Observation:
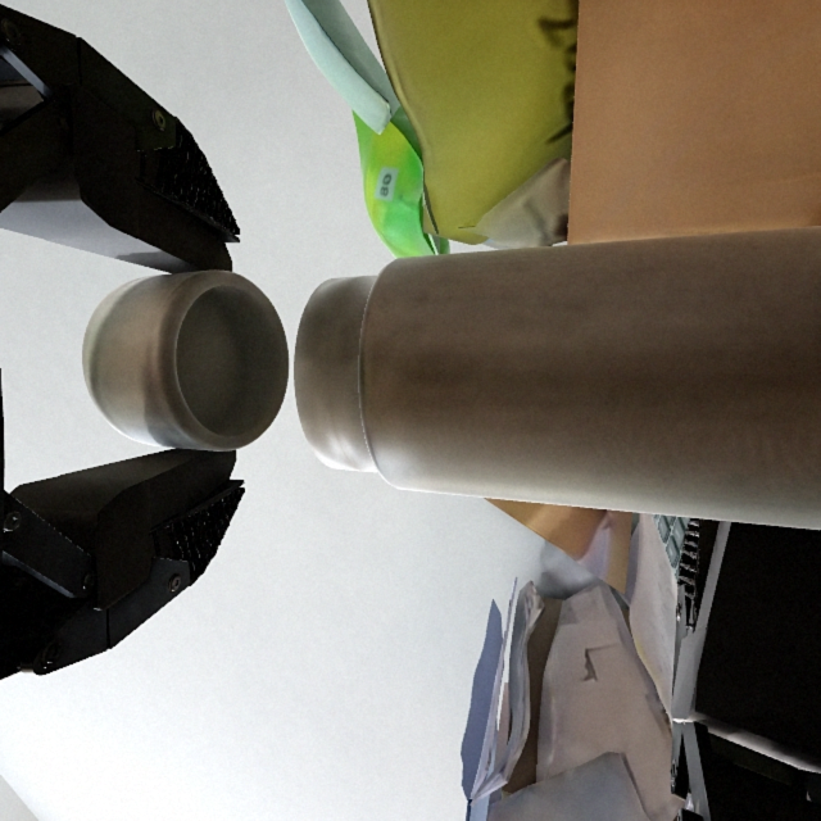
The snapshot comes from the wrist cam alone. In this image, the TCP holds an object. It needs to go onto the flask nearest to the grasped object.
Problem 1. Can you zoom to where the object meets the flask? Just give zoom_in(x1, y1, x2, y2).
zoom_in(110, 220, 480, 590)
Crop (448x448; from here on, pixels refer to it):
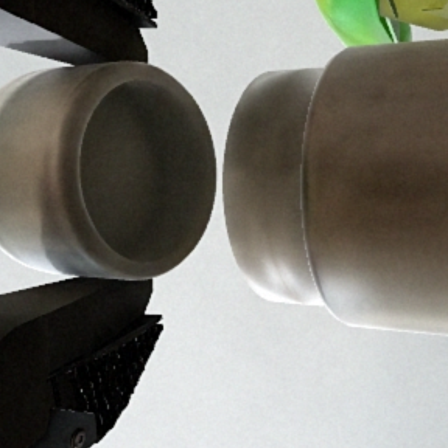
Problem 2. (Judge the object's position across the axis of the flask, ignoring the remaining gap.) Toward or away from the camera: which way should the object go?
Toward the camera
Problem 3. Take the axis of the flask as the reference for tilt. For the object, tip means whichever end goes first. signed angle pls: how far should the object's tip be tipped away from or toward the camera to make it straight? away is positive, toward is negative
+2°
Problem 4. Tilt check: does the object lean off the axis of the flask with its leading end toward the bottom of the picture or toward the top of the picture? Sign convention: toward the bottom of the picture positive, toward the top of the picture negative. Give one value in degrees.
1
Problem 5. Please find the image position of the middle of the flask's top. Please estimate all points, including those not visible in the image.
(283, 188)
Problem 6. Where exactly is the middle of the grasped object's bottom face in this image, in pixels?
(155, 172)
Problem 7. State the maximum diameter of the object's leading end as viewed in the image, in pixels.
217
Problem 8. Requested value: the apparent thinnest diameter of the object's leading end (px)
154
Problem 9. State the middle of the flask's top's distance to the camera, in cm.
13.3 cm
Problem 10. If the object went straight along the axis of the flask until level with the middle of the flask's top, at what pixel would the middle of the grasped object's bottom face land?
(305, 171)
